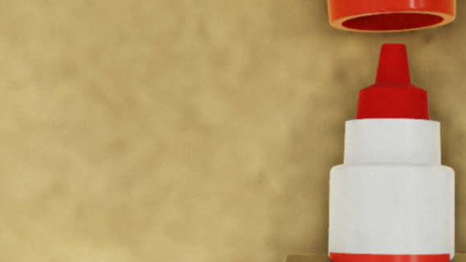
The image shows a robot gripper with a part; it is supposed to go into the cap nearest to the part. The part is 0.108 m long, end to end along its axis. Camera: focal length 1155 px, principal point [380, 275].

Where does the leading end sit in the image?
[393, 45]
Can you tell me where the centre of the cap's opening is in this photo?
[392, 22]
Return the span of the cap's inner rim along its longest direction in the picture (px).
103 px
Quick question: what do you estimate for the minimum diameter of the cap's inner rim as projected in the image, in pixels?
17 px
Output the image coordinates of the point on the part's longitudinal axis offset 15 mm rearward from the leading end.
[392, 160]
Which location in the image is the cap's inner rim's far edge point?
[392, 30]
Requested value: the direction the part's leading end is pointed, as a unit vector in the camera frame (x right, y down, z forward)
[0.01, -1.00, -0.05]
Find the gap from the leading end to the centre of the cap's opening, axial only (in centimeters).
0.3 cm
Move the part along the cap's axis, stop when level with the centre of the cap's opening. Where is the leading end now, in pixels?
[392, 22]
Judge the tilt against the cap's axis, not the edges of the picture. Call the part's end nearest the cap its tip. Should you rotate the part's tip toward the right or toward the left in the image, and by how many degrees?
Toward the left, 3°
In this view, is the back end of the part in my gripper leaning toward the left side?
Yes
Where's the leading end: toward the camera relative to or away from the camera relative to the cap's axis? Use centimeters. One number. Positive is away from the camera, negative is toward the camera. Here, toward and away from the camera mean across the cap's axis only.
+0.1
